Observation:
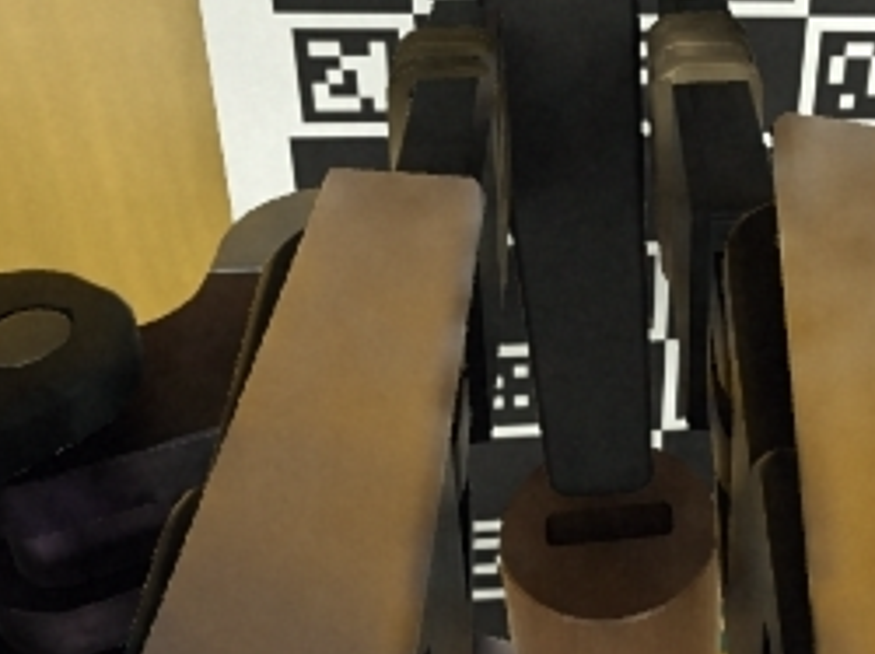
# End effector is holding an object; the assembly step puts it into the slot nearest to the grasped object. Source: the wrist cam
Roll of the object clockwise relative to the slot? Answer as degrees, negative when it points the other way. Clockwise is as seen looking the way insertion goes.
0

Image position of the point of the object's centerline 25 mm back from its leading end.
(590, 327)

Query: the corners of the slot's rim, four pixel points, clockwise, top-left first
(544, 513), (671, 500), (675, 534), (544, 547)

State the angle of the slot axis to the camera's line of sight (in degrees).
40°

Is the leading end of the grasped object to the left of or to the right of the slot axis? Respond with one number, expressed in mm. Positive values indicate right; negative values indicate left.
-0.4

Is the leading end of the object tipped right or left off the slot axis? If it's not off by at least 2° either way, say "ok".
ok

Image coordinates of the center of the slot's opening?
(609, 523)

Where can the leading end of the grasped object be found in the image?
(603, 487)

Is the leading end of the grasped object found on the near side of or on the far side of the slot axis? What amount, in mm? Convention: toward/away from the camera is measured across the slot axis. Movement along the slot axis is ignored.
far side, 2.7 mm
